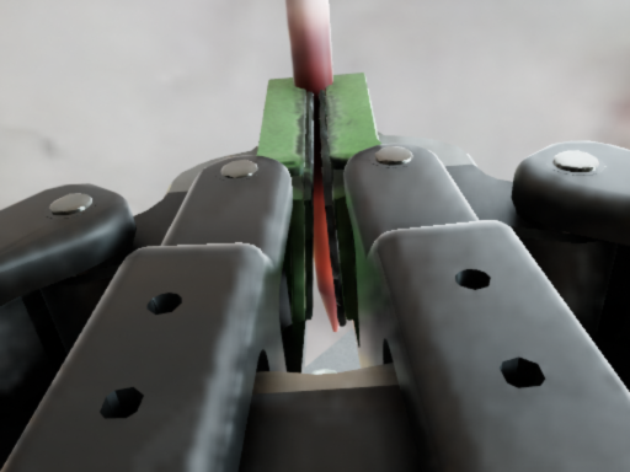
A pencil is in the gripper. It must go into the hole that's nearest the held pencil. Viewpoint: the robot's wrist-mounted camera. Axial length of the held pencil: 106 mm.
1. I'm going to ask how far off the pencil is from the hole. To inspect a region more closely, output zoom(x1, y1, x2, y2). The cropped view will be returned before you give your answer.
zoom(210, 182, 500, 472)
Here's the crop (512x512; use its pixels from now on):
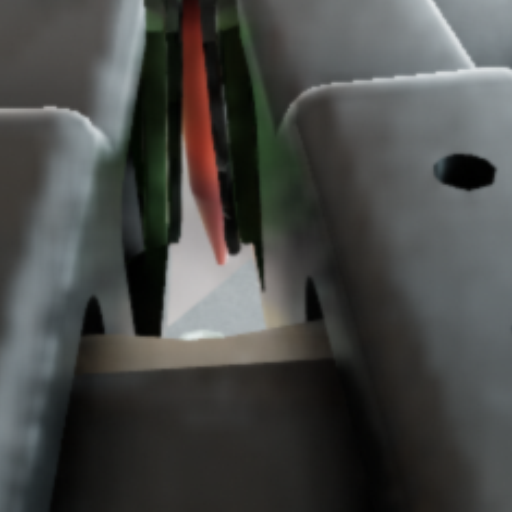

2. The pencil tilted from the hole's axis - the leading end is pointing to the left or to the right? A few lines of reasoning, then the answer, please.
Leading end at [222, 263]
30 mm back along its center line: [208, 115]
If it were straight, that would be at [243, 107]
The difference has a component of 33.0 px to the left
At about 7.79 px/mm, that's 33.0 / 7.79 = 4.2 mm
Its tail end leans asin(4.2 / 30) = 8° that way, so its leading end points to the right
Answer: Right

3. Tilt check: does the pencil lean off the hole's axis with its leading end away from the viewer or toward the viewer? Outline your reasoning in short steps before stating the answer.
Leading end at [222, 263]
30 mm back along its center line: [208, 115]
If it were straight, that would be at [243, 107]
The difference has a component of 10.2 px toward the viewer
At about 4.9 px/mm, that's 10.2 / 4.9 = 2.1 mm
Its tail end leans asin(2.1 / 30) = 4° that way, so its leading end points away from the viewer
Answer: Away

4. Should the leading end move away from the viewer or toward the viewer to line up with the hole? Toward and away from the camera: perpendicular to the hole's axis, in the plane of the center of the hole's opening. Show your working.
Leading end at [222, 263], hole at [204, 359]
Gap along the axis ≈ 29.1 mm
Pushed straight in, it lands at [205, 381]
Its miss has a component of 21.5 px toward the viewer
Scale that way ≈ 4.96 px/mm
Offset = 21.5 / 4.96 = 4.3 mm
Answer: Away
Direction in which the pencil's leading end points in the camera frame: [0.08, 0.75, 0.66]
